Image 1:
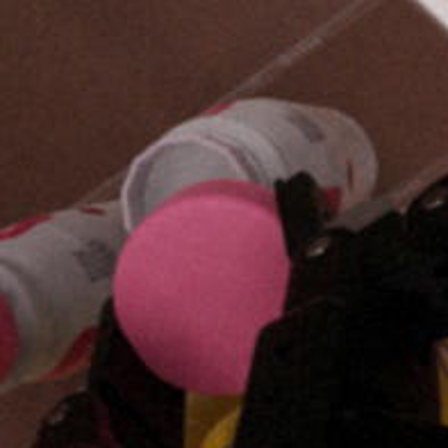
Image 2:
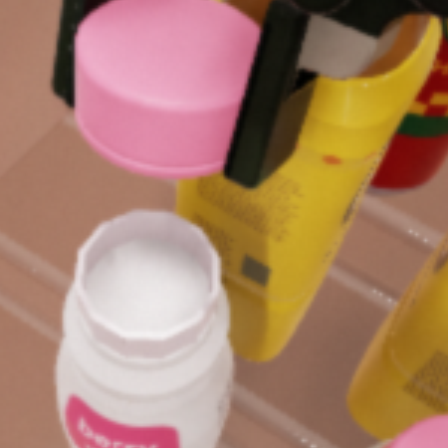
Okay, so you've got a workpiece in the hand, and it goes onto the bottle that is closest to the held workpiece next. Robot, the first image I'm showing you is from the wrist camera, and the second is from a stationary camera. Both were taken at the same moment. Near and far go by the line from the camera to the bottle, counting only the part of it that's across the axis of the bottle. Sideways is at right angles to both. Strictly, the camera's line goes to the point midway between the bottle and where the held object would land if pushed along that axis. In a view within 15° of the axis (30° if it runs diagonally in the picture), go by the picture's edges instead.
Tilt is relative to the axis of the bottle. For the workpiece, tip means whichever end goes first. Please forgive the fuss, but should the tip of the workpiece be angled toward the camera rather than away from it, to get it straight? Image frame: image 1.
Yes
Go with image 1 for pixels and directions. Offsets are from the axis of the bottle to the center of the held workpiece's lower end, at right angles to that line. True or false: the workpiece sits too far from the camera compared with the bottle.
False
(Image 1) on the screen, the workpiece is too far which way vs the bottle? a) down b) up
a
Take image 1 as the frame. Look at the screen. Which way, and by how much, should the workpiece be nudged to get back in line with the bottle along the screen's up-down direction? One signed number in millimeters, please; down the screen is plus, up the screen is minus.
-17.8 mm
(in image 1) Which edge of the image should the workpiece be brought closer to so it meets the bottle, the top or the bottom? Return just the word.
top
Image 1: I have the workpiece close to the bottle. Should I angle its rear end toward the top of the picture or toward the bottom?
Top
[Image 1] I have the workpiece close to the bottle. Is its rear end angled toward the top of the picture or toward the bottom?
Bottom
